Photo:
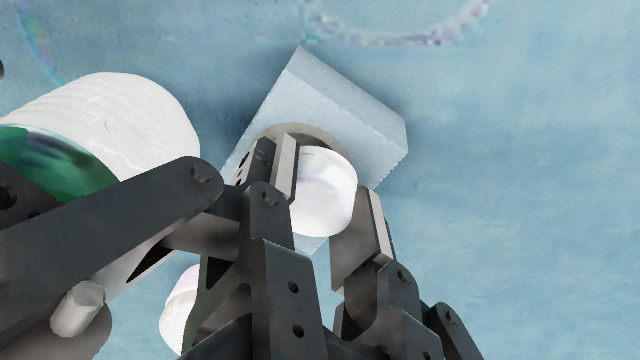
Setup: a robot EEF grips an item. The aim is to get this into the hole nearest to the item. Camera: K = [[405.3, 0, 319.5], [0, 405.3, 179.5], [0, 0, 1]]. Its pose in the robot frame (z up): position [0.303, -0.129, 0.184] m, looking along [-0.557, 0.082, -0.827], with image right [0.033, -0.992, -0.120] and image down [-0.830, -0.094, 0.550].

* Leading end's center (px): (318, 174)
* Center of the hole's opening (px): (298, 172)
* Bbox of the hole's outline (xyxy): [255, 132, 343, 208]
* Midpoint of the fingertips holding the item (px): (314, 190)
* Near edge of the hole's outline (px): (308, 133)
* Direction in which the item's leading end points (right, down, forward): [0.18, -0.71, 0.69]
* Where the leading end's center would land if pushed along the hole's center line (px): (319, 167)

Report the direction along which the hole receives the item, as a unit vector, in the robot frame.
[0.00, 0.00, -1.00]

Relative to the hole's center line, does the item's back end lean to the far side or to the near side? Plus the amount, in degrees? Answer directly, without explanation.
12° to the far side

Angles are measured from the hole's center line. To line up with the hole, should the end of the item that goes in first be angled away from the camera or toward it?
away

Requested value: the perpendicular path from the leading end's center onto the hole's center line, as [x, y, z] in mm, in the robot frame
[-3.2, 8.1, 0.0]

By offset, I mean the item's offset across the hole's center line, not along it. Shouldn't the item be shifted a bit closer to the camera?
No

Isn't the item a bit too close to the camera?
Yes

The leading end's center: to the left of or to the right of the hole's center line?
Right

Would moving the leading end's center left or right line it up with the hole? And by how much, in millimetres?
7.3 mm left

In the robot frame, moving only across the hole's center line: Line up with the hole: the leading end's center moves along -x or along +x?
-x
